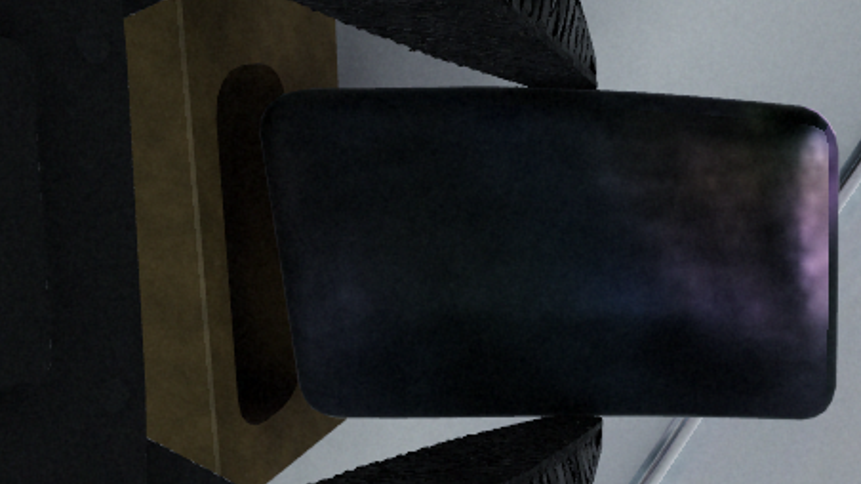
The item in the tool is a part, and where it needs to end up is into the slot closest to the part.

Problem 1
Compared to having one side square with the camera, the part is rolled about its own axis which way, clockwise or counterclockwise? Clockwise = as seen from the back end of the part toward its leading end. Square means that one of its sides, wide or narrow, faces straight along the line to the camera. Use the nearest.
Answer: counterclockwise

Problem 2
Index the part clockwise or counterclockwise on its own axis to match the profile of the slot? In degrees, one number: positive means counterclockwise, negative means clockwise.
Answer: 1

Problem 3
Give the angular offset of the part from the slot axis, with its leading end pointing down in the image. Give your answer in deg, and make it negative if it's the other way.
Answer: 4

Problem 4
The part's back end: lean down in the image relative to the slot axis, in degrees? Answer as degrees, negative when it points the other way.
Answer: -4

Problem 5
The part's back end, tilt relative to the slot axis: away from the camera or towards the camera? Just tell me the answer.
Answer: towards

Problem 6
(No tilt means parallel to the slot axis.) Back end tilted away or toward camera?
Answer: toward

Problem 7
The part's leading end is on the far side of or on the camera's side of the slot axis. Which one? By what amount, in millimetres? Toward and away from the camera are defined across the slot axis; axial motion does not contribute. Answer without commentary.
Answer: 0.0 mm
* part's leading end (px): (288, 251)
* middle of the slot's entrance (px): (262, 247)
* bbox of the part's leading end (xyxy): [252, 106, 320, 389]
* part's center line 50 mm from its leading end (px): (556, 257)
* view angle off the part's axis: 62°
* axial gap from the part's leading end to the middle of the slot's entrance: 4.5 mm
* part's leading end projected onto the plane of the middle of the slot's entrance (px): (262, 249)
